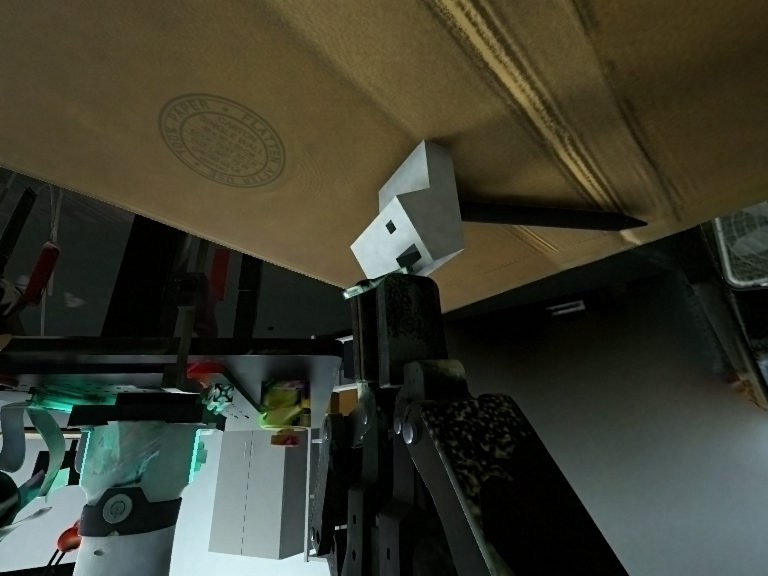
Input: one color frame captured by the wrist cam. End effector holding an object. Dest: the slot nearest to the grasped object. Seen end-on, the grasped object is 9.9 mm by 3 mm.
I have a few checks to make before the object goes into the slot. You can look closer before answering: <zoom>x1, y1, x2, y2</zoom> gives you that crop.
<zoom>320, 200, 440, 320</zoom>
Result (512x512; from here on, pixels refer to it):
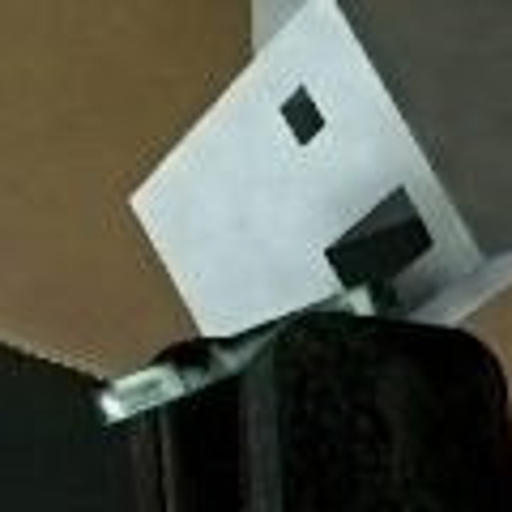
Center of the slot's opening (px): [377, 247]
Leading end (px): [364, 302]
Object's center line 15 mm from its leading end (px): [226, 357]
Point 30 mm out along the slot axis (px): [112, 348]
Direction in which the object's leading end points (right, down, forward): [0.78, -0.33, 0.53]
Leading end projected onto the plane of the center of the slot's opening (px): [395, 289]
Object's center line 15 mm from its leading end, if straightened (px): [237, 353]
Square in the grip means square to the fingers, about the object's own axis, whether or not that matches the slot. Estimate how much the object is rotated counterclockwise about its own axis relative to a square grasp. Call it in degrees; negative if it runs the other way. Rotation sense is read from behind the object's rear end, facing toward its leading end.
-11
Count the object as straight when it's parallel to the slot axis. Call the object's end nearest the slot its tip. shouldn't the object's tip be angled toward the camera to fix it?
no
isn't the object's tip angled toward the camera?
yes
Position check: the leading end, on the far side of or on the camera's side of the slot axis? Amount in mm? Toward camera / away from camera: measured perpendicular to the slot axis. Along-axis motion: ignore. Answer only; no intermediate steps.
0.3 mm to the camera's side
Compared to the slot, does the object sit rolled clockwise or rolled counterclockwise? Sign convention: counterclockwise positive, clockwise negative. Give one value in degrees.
-11
